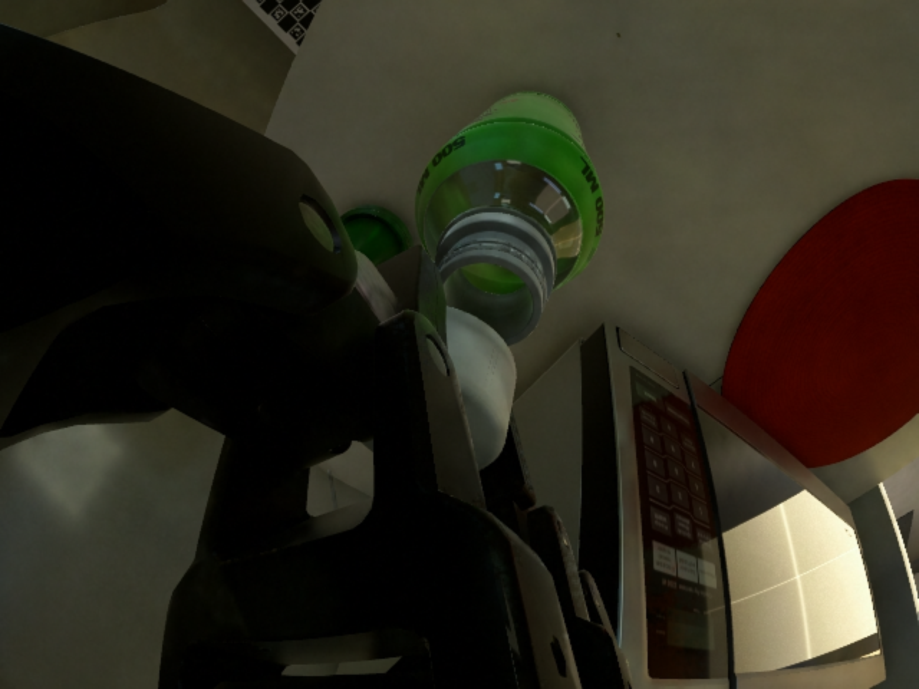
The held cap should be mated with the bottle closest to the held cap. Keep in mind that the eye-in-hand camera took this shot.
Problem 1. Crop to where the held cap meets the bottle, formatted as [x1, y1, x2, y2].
[320, 160, 580, 420]
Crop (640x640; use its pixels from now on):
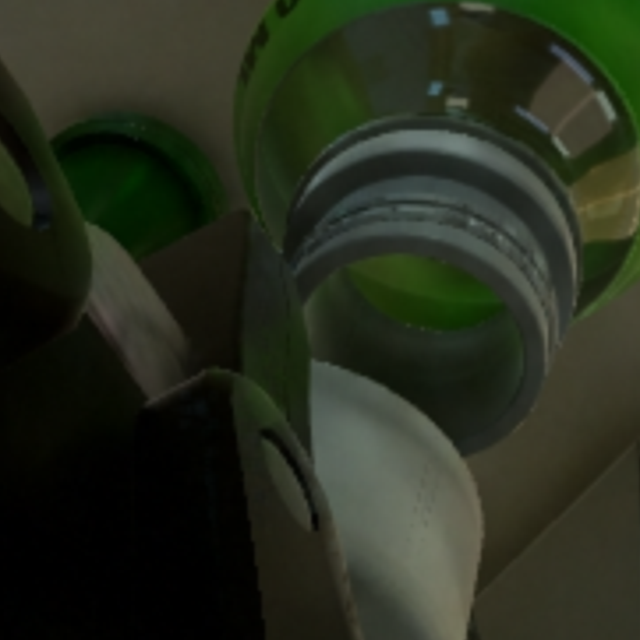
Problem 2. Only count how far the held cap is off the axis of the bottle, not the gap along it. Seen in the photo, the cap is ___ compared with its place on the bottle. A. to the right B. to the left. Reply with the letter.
B
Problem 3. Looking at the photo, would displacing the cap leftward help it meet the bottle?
No
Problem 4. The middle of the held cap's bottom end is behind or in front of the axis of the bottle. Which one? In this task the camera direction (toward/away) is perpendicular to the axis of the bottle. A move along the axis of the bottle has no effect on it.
Behind
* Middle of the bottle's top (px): [408, 357]
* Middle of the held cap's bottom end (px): [299, 502]
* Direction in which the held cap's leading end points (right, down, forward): [0.21, -0.63, 0.75]
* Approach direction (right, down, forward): [0.20, -0.62, 0.76]
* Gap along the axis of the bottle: 17.8 mm
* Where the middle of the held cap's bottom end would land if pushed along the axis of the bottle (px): [343, 377]
